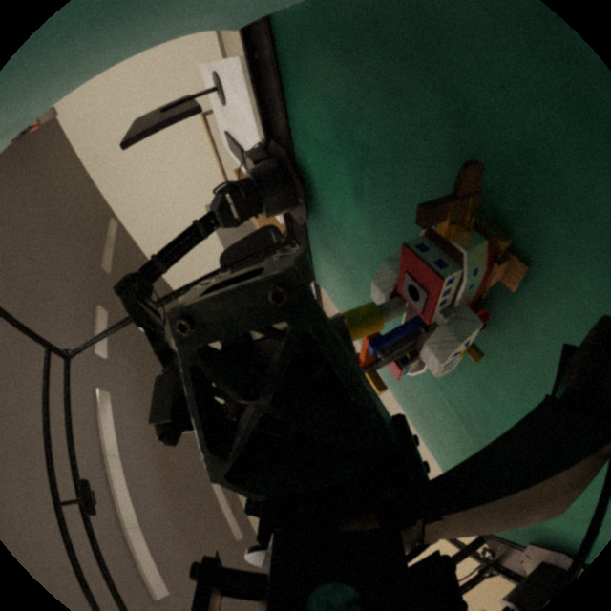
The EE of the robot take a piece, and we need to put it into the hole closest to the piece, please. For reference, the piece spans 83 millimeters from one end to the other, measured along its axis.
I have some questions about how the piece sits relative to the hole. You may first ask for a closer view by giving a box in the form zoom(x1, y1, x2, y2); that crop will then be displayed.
zoom(340, 240, 460, 360)
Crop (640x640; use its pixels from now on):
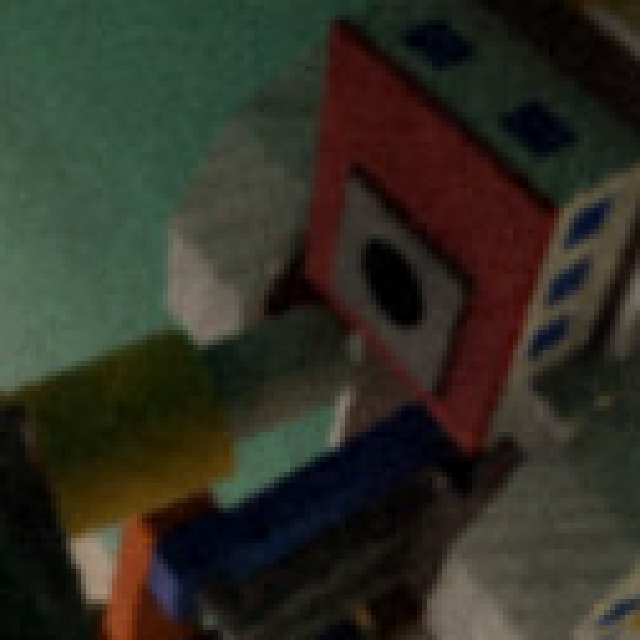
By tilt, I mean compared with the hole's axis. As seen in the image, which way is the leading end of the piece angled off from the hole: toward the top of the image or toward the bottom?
bottom
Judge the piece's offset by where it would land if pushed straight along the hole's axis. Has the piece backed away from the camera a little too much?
No
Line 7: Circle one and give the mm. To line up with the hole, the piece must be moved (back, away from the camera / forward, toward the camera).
Back, away from the camera, 8 mm
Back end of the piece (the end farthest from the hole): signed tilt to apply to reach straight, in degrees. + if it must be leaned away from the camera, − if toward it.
-8°
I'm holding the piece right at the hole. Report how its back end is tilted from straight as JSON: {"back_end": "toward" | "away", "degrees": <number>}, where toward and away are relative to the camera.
{"back_end": "away", "degrees": 8}
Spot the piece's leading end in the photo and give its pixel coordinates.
(337, 346)
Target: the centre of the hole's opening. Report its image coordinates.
(392, 284)
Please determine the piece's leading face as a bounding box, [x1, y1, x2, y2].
[315, 303, 359, 389]
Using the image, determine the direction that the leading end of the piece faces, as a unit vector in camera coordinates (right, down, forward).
[0.93, -0.36, -0.02]
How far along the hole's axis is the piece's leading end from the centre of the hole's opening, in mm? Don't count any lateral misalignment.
17 mm
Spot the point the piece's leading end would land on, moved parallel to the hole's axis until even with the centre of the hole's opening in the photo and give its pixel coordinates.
(427, 295)
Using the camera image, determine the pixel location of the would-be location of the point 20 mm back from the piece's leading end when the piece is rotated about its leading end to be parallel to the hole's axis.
(220, 410)
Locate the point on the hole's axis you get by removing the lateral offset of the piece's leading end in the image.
(303, 332)
